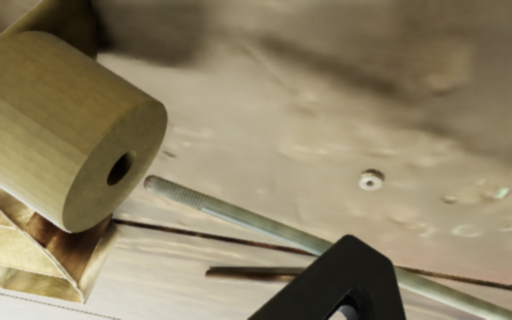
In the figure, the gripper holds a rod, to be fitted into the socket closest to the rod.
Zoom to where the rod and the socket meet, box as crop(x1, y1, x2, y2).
crop(70, 100, 230, 260)
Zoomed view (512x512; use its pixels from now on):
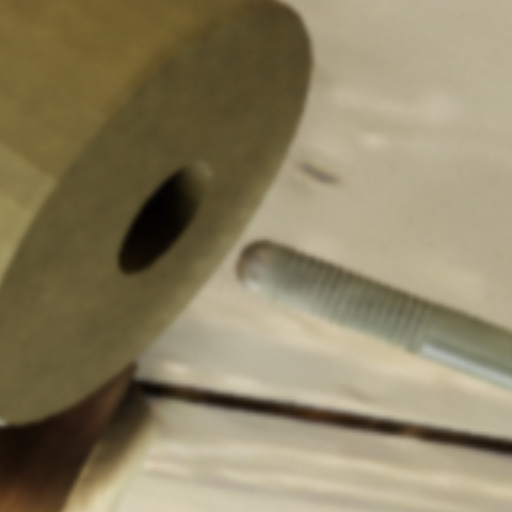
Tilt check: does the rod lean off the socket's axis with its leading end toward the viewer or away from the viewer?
toward
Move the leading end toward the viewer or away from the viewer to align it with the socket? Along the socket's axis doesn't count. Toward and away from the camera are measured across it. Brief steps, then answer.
Leading end at [240, 258], socket at [165, 217]
Gap along the axis ≈ 5.5 mm
Pushed straight in, it lands at [184, 221]
Its miss has a component of 17.3 px away from the viewer
Scale that way ≈ 4.5 px/mm
Offset = 17.3 / 4.5 = 3.8 mm
=> toward
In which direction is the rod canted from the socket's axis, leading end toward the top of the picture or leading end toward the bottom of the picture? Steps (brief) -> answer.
Leading end at [240, 258]
10 mm back along its center line: [358, 303]
If it were straight, that would be at [344, 326]
The difference has a component of 27.5 px toward the top of the picture
At about 12.77 px/mm, that's 27.5 / 12.77 = 2.2 mm
Its back end leans asin(2.2 / 10) = 13° that way, so its leading end points toward the bottom of the picture
=> down
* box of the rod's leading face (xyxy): [228, 233, 251, 283]
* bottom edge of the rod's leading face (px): [229, 283]
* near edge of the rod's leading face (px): [237, 255]
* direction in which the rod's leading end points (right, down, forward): [-0.92, -0.37, -0.10]
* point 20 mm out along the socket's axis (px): [381, 359]
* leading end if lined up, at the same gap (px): [224, 256]
